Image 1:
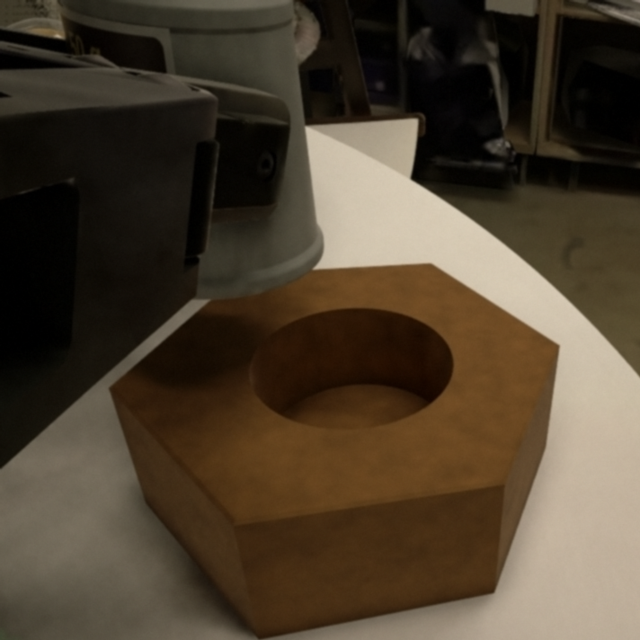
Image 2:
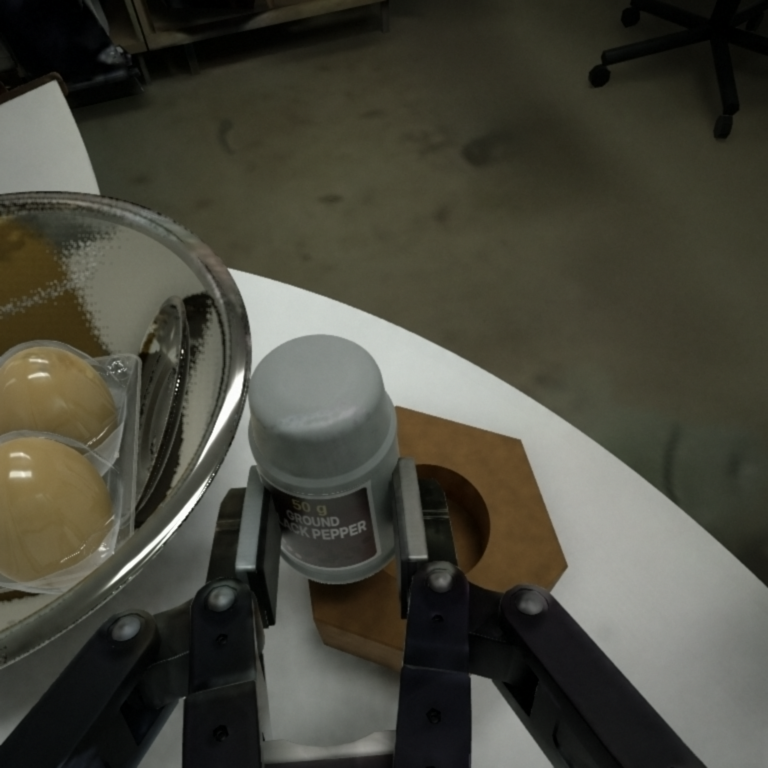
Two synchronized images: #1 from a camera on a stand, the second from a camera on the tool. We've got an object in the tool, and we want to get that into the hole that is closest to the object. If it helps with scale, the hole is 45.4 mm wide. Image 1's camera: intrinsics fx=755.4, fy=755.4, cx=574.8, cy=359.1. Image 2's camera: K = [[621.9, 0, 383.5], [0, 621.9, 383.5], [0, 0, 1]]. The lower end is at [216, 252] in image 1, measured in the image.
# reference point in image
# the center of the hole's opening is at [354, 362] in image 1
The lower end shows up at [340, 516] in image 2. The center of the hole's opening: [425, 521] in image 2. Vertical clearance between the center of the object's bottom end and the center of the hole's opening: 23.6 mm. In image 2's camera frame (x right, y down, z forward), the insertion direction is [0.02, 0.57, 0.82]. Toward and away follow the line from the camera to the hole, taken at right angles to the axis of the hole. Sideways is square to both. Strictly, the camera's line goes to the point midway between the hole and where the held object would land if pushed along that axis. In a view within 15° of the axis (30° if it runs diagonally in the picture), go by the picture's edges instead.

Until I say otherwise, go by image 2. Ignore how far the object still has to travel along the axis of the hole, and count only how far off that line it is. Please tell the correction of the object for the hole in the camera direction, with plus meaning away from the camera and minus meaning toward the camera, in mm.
+6.9 mm

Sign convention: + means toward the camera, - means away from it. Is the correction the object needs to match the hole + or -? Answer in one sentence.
The correction is -.

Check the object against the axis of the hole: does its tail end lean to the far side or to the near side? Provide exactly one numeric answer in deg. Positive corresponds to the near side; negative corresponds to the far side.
-4

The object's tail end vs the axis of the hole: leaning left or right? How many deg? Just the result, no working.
left, 1 deg

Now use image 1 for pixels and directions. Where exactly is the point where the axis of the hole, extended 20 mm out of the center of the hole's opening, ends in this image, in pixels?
[349, 289]

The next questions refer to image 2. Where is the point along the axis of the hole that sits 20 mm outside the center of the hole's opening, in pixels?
[428, 498]

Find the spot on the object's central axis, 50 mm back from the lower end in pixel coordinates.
[323, 425]

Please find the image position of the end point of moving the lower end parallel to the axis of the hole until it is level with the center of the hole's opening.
[345, 543]

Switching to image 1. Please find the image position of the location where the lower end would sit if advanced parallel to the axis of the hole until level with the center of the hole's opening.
[232, 340]

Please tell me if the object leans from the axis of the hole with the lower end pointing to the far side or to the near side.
near side

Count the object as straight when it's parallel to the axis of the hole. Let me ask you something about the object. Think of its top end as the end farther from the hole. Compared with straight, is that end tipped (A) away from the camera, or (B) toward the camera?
A
